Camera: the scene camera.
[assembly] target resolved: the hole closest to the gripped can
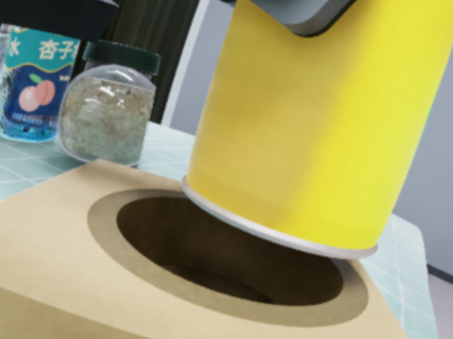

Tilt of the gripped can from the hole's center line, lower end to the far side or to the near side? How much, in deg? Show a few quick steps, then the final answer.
If it were straight, the gripped can would be seen about 77° from end-on
It's seen about 76° from end-on
Its top leans 77 - 76 = 1° to the near side, so its lower end points to the far side
So: Far side, 1°
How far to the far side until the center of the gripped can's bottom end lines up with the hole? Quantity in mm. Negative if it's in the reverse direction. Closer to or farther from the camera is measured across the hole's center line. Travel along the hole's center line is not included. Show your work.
Lower end at (280, 211), hole at (233, 240)
Gap along the axis ≈ 7.8 mm
Pushed straight in, it lands at (270, 240)
Its miss has a component of 12.1 px to the far side
Scale that way ≈ 1.32 px/mm
Offset = 12.1 / 1.32 = 9.2 mm
So: -9.2
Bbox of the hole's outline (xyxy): [116, 197, 343, 306]
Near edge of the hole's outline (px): (209, 289)
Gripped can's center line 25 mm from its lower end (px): (314, 114)
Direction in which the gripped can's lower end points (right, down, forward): [-0.29, 0.88, 0.38]
